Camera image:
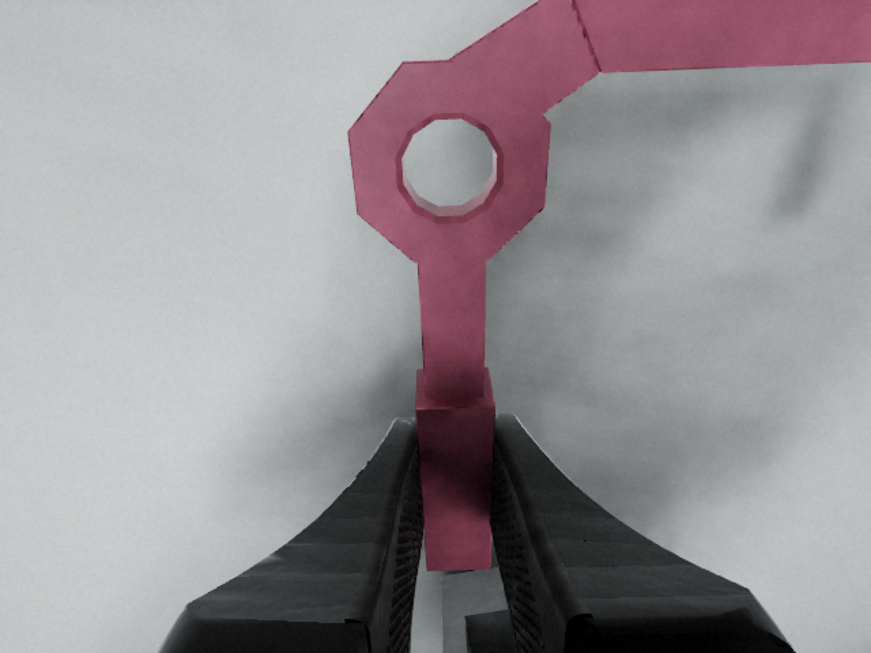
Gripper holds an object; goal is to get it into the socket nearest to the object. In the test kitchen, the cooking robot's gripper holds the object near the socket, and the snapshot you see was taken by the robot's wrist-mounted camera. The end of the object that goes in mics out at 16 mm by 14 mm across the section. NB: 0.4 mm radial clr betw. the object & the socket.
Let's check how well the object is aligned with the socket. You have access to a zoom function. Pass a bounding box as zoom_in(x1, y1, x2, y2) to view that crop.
zoom_in(310, 223, 740, 653)
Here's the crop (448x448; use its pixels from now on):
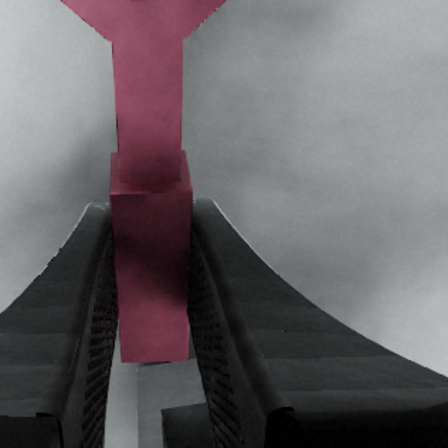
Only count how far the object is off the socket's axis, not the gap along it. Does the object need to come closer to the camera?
Yes.
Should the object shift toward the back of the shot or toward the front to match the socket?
Toward the front
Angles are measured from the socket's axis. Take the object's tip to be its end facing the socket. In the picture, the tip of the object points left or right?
left
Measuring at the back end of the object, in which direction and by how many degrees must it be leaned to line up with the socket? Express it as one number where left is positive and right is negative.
+7°
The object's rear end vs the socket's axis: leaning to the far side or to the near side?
Near side
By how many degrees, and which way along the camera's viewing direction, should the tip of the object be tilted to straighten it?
18° toward the camera
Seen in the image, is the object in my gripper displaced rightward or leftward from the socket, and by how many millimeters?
Leftward, 6 mm
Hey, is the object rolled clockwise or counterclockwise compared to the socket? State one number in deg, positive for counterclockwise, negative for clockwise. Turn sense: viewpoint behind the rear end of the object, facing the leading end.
-2
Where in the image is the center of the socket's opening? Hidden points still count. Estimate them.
(193, 426)
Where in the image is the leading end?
(153, 337)
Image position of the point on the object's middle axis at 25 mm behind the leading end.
(151, 265)
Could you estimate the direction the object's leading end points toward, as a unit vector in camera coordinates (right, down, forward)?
[0.04, 0.87, 0.50]
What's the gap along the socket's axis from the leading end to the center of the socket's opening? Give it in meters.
0.027 m
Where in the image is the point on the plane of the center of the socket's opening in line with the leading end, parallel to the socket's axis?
(170, 428)
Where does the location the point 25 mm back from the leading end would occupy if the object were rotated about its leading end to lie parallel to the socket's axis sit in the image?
(136, 246)
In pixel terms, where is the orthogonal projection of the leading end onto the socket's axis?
(177, 334)
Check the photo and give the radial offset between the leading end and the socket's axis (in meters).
0.006 m
